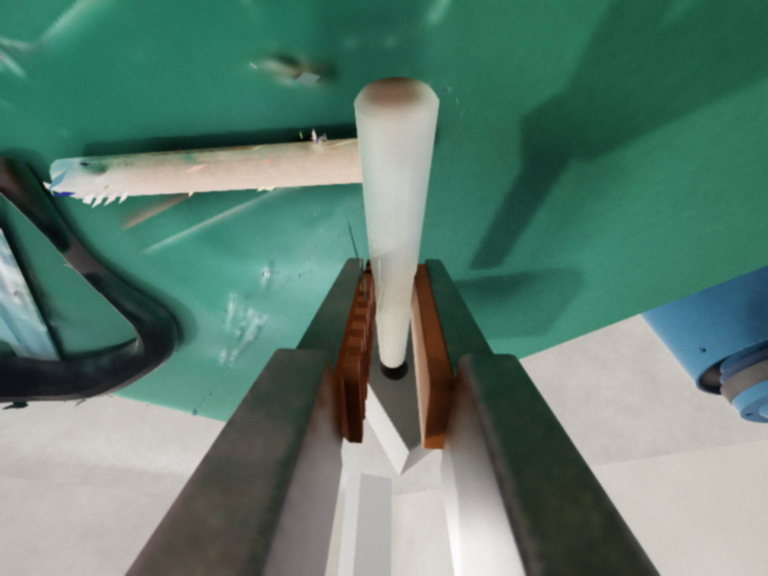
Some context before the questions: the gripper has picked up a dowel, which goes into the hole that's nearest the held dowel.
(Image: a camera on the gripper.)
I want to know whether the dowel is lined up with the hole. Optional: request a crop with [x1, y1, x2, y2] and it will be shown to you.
[340, 280, 450, 390]
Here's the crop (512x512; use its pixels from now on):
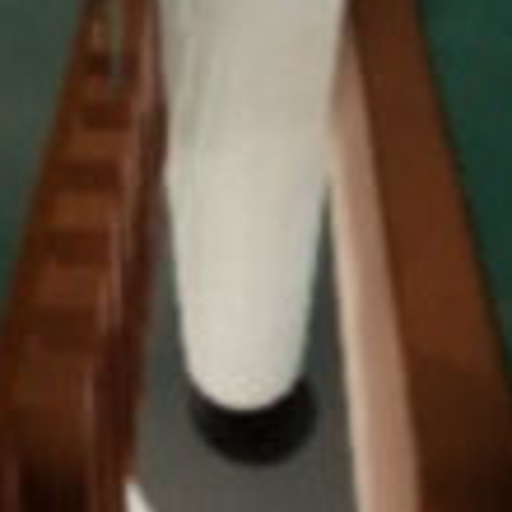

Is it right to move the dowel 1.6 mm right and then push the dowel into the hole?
Not yet. Tilt the dowel's rear end 12° away from the camera, pivoting on its leading end. Then make that move, and guide it straight in.

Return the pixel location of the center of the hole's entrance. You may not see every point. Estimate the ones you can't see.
[253, 406]

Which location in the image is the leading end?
[244, 354]

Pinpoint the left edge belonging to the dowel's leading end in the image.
[186, 346]

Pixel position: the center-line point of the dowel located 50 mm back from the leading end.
[249, 67]

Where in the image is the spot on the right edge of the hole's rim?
[312, 415]

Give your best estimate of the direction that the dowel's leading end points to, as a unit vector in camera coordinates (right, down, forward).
[0.02, 0.54, 0.84]

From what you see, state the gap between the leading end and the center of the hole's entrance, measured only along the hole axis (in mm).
9.4 mm

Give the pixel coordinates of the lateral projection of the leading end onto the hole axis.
[261, 357]

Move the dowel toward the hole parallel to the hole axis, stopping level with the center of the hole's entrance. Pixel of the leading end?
[237, 404]

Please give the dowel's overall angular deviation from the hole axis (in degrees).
12°

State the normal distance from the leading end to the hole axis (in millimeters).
1.6 mm
